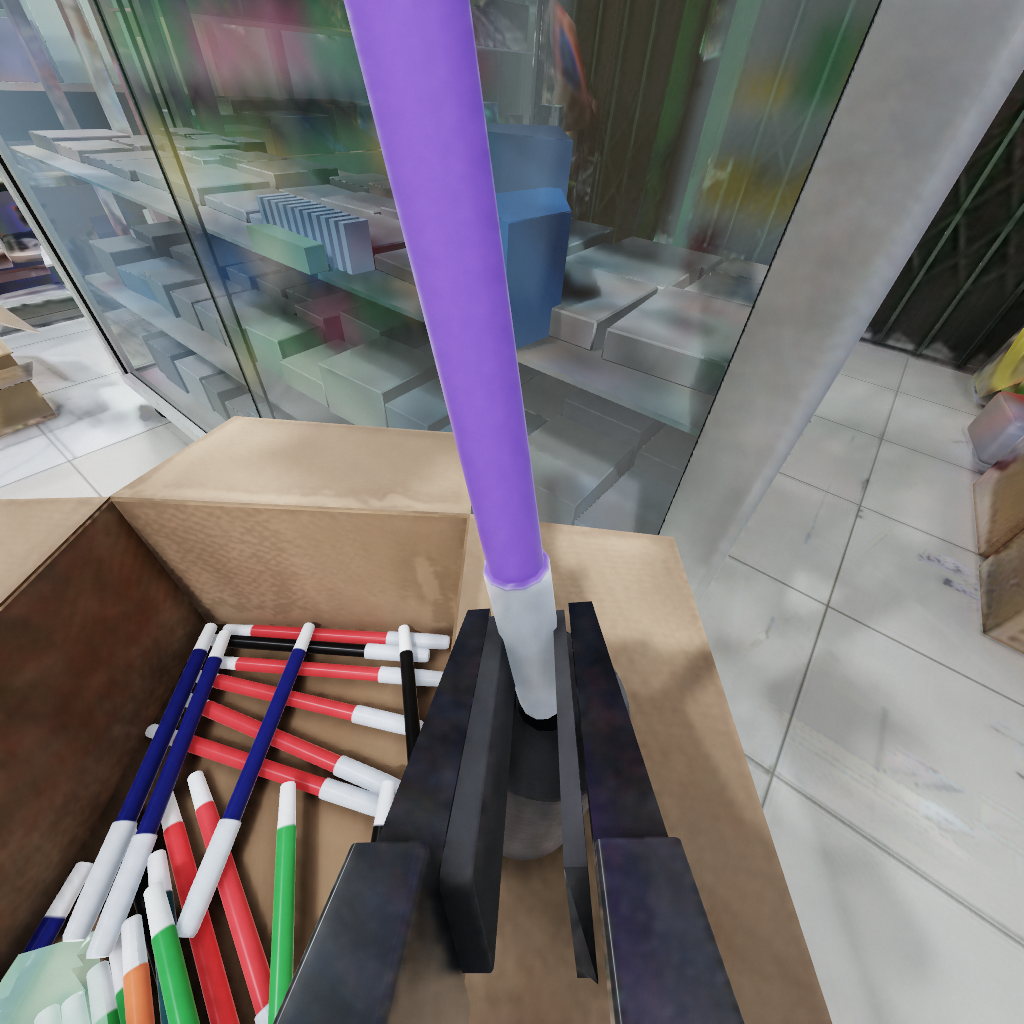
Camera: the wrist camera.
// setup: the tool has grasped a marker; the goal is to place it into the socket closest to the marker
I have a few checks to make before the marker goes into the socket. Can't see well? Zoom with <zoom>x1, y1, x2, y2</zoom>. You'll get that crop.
<zoom>440, 600, 640, 800</zoom>
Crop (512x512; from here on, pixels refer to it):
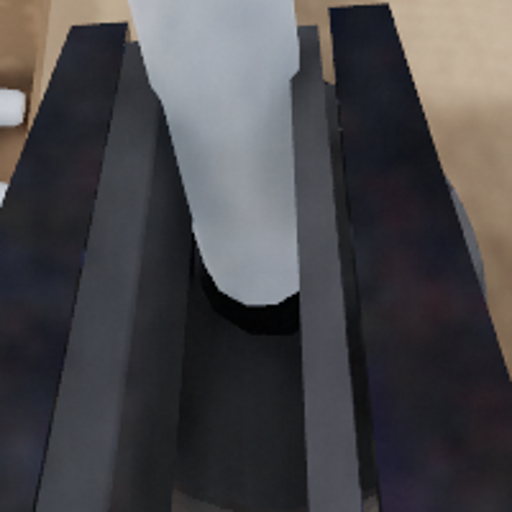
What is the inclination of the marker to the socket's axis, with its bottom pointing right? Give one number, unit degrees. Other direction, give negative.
12
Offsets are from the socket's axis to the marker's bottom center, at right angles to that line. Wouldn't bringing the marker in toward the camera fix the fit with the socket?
No
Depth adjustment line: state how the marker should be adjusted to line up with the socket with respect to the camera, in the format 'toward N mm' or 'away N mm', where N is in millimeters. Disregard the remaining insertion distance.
away 0.7 mm
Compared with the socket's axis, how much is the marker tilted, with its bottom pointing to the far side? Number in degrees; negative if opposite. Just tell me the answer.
-1
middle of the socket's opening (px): (267, 259)
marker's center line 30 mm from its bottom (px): (216, 19)
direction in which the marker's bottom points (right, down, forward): [0.14, 0.76, 0.63]
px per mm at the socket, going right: 12.9
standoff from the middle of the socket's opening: 1.1 mm
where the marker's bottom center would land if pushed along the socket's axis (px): (261, 266)
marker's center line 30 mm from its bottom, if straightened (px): (313, 51)
